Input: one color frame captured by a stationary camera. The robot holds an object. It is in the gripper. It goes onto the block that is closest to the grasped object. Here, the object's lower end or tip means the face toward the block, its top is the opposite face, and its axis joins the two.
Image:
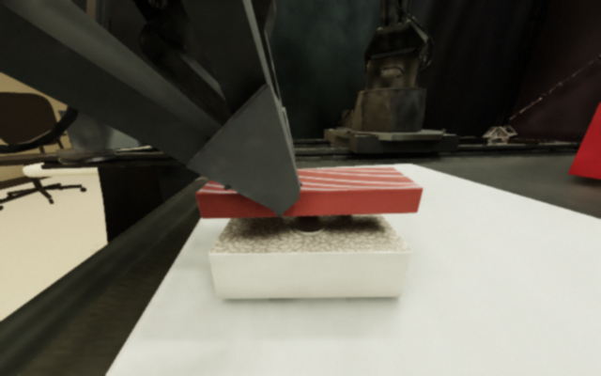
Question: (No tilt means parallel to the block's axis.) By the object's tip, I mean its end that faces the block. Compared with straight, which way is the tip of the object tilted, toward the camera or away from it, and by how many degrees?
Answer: Away from the camera, 4°

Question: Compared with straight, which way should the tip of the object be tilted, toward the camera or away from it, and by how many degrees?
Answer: Toward the camera, 4°

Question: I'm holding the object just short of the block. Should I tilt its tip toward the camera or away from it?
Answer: Toward the camera.
